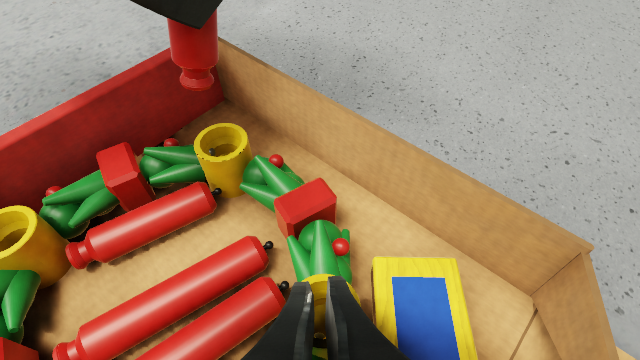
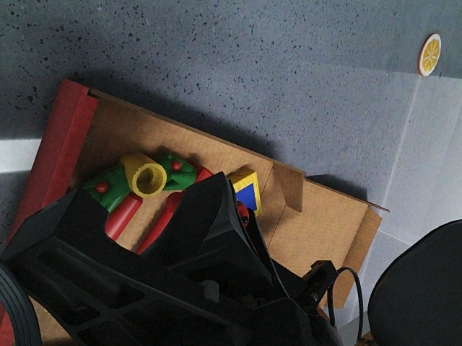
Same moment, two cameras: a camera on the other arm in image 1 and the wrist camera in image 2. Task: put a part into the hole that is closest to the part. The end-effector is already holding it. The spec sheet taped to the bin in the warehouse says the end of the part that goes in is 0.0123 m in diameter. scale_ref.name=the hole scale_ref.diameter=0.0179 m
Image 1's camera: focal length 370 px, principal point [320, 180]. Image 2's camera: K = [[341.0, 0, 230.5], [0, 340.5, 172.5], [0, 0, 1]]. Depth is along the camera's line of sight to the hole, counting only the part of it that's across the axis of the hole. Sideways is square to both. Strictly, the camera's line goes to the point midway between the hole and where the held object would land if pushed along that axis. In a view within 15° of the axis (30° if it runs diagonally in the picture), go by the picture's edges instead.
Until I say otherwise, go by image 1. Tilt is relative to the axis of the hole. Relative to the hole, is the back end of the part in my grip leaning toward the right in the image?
Yes

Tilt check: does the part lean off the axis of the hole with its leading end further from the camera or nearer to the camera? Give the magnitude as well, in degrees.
6 degrees nearer

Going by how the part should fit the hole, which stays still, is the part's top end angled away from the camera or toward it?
The top end is angled 6 degrees away from the camera.

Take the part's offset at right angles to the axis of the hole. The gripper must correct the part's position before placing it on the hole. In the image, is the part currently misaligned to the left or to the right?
To the left

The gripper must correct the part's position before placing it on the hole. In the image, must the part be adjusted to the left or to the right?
To the right

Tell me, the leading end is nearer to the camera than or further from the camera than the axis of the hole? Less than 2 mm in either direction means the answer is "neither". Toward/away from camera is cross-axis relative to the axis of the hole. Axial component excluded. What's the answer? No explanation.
neither

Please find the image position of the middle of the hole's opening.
[220, 141]

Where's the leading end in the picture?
[197, 83]

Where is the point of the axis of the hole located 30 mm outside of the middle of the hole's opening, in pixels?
[203, 86]

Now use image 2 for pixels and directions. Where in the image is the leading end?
[174, 201]

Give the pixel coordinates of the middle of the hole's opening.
[150, 180]

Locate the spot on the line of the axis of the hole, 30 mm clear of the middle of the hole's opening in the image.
[173, 197]

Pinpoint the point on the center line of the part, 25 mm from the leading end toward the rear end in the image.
[201, 209]

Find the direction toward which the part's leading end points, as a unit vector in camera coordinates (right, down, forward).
[-0.70, -0.09, 0.71]

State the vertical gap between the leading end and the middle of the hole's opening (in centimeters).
3.22

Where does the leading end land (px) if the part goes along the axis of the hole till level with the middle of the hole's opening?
[148, 183]

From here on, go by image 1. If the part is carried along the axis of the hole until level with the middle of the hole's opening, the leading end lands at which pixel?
[217, 142]
